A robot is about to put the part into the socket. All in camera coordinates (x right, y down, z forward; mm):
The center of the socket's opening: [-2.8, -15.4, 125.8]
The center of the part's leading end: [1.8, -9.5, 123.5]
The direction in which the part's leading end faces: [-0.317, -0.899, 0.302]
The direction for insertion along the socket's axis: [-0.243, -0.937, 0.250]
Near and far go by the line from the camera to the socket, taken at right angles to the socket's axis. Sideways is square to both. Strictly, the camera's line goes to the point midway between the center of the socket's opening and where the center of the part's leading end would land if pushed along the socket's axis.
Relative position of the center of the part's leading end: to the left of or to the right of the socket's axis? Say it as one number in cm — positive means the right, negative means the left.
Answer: +0.3
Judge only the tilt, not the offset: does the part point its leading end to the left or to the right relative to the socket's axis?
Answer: Left
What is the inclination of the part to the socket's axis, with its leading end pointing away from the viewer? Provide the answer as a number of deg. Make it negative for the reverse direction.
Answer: +3
